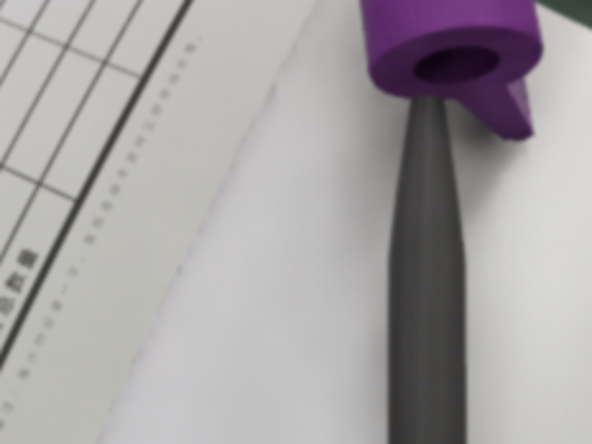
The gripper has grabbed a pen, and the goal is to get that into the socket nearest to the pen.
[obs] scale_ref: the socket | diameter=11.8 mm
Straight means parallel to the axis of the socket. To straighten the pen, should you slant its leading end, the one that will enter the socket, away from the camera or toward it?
away
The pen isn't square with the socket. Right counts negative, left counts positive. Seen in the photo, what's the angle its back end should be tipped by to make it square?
-9°
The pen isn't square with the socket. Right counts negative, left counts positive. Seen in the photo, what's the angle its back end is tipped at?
9°
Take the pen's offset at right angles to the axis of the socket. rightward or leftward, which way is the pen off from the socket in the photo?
leftward
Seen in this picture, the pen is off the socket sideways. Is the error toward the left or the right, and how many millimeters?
Toward the left, 4.6 mm
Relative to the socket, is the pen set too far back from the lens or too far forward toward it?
Too far back from the lens, 1.7 mm.
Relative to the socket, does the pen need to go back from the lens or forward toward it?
Forward toward the lens, 1.7 mm.
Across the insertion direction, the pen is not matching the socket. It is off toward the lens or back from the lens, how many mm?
Back from the lens, 1.7 mm.
